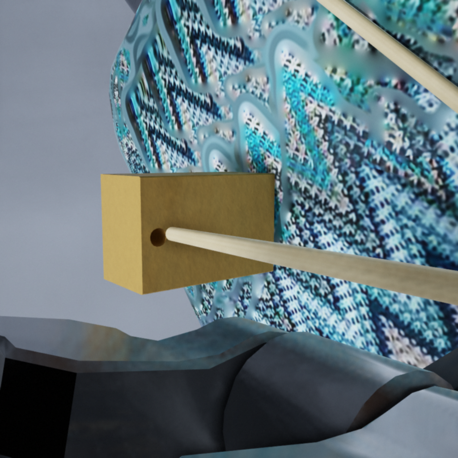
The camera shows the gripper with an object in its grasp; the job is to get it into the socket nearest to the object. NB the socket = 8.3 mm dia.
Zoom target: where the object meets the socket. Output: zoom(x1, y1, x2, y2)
zoom(140, 200, 240, 300)
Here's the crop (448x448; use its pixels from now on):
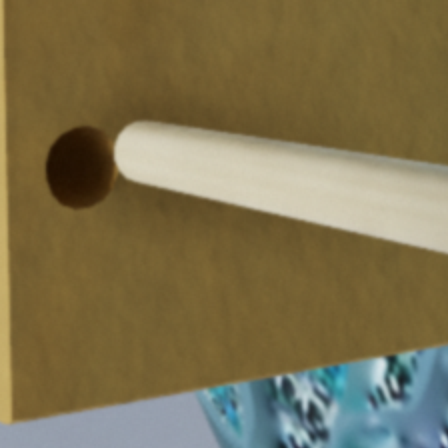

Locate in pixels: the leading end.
(138, 150)

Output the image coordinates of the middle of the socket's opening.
(82, 167)

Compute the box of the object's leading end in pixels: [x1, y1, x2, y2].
[110, 120, 166, 181]

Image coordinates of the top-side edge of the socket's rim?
(92, 126)

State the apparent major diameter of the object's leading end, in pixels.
61

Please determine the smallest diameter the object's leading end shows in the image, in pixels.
56

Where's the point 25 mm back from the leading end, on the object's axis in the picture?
(252, 172)

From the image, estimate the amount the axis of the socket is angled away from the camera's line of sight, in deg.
32

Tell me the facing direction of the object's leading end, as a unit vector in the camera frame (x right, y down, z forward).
[-0.50, -0.07, 0.86]

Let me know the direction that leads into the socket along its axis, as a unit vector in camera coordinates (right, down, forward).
[-0.62, -0.11, 0.78]

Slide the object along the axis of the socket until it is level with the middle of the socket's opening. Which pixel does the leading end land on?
(87, 139)

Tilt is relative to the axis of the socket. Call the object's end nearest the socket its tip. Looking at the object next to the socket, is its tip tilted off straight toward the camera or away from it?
Its tip is tilted off away from the camera.

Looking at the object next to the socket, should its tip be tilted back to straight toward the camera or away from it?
Its tip should be tilted back toward the camera.

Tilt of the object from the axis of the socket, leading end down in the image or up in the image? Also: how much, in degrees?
1 degree down
